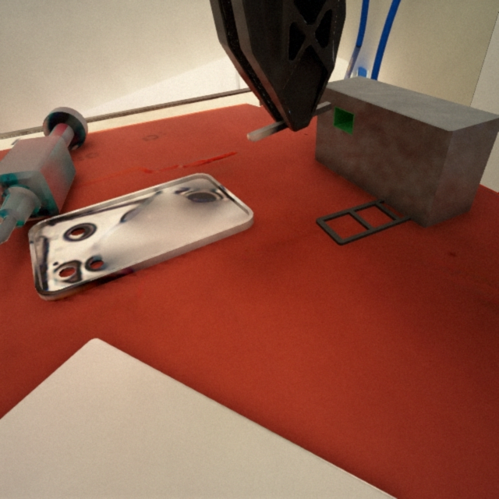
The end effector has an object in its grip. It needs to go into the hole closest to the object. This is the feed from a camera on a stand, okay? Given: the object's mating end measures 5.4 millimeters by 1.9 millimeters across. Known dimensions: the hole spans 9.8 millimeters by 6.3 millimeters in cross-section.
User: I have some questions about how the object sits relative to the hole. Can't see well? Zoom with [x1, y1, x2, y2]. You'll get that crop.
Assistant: [230, 30, 380, 180]
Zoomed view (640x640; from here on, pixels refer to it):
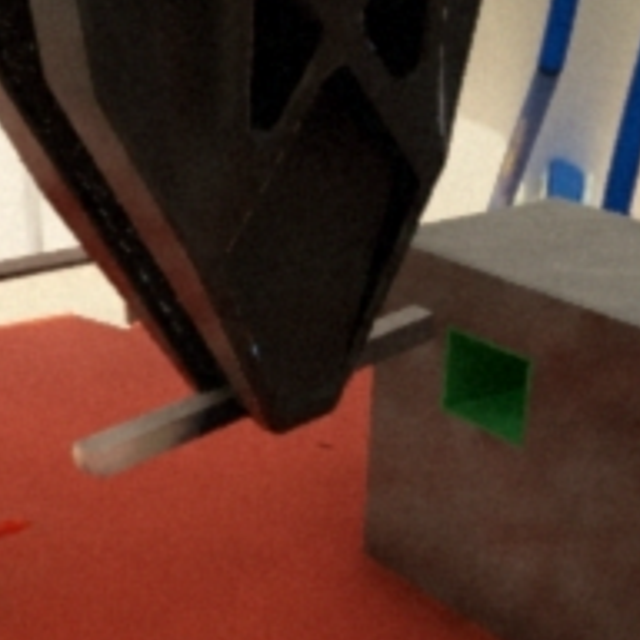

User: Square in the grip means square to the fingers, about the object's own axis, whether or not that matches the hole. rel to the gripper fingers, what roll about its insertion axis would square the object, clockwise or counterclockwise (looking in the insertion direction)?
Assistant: clockwise

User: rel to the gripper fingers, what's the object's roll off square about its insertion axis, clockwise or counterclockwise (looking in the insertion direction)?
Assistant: counterclockwise

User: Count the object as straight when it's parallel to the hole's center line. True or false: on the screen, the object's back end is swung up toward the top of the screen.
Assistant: False

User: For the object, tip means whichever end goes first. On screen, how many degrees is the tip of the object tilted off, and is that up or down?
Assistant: 8°, up

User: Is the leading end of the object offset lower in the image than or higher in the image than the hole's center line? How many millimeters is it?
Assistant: Higher, 6 mm

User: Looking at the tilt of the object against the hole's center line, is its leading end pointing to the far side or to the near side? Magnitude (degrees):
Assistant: Near side, 4 degrees

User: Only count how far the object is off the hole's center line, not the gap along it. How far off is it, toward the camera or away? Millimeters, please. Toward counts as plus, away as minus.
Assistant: -2 mm

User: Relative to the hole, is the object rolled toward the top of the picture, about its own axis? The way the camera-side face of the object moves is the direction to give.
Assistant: Yes

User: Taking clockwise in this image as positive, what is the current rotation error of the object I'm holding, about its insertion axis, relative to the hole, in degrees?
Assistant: -13°

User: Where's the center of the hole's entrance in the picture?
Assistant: [484, 385]

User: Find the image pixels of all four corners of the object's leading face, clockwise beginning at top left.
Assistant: [414, 304], [446, 305], [451, 330], [418, 329]

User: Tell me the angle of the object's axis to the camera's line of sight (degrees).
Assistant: 59 degrees

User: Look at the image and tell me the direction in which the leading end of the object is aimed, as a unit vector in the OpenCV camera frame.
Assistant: [0.88, -0.42, 0.20]

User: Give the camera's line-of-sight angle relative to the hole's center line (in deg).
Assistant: 53 degrees

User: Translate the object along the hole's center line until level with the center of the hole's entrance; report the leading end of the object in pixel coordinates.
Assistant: [458, 311]

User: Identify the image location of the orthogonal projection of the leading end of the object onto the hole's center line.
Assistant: [458, 391]
